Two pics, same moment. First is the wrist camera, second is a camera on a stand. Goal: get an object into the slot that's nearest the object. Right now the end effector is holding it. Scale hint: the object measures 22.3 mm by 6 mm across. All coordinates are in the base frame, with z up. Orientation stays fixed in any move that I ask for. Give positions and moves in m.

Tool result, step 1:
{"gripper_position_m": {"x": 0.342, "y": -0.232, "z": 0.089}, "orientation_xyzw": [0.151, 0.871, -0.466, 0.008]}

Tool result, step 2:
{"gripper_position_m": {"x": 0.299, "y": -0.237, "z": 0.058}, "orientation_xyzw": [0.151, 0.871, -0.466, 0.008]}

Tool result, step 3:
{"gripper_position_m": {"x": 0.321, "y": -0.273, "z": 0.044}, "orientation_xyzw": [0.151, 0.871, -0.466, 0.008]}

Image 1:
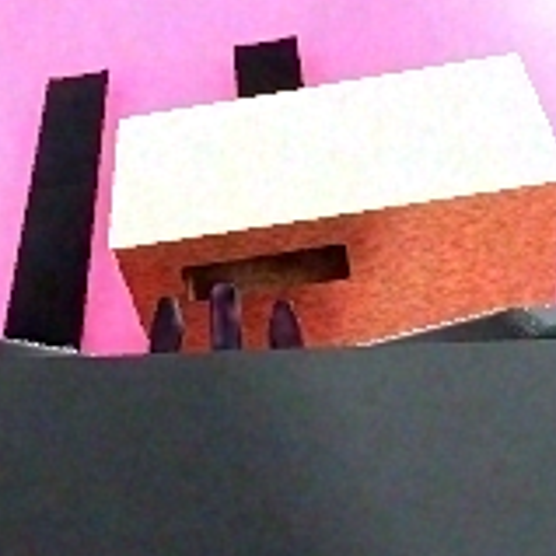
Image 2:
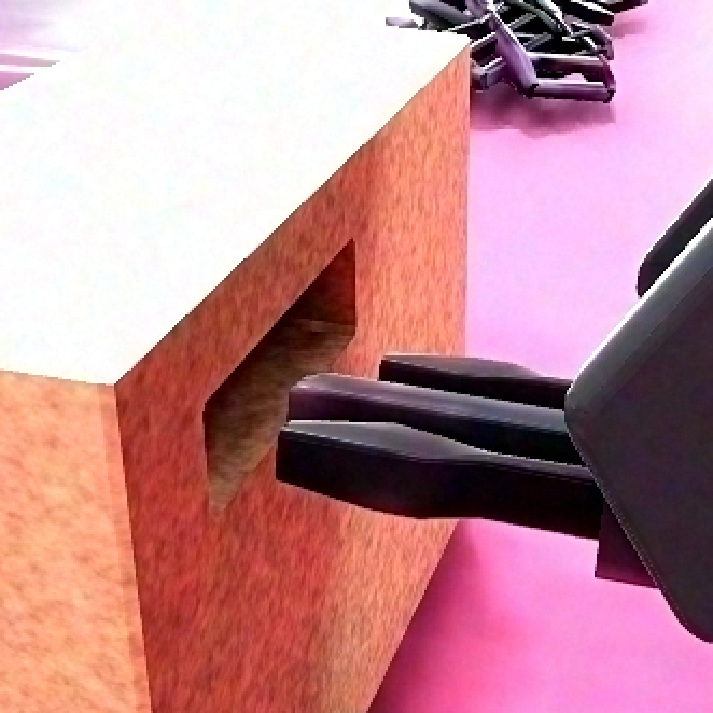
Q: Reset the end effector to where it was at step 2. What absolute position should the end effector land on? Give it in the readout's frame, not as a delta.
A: {"x": 0.299, "y": -0.237, "z": 0.058}
